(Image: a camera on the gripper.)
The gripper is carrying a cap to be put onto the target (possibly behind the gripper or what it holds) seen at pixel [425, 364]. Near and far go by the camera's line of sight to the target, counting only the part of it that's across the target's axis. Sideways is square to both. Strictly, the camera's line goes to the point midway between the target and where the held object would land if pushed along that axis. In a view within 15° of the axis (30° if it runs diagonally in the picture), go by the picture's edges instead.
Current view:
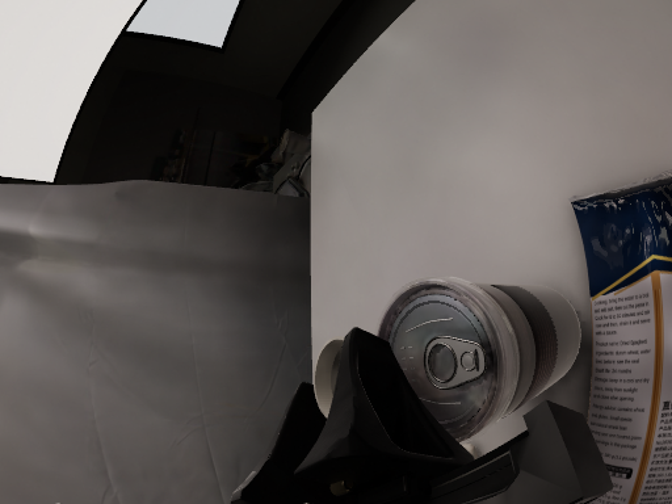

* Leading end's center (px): (355,379)
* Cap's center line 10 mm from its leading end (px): (338,379)
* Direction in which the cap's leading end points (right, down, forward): [0.81, 0.25, 0.53]
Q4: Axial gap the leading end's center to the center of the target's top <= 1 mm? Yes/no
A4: No
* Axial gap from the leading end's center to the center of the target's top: 14 mm
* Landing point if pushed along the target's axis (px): (378,375)
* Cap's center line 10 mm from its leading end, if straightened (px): (337,382)
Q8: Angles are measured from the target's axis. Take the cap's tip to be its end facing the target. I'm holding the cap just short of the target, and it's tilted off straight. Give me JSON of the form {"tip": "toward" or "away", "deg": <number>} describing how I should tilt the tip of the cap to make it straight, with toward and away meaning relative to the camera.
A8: {"tip": "toward", "deg": 6}
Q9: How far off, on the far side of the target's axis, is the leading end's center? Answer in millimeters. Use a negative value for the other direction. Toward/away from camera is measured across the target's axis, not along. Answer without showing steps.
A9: 33
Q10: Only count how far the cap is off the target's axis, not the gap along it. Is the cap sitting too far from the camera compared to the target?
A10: Yes
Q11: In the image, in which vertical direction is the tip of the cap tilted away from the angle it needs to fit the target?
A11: Down
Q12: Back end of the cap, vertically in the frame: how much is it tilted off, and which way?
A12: 7°, up
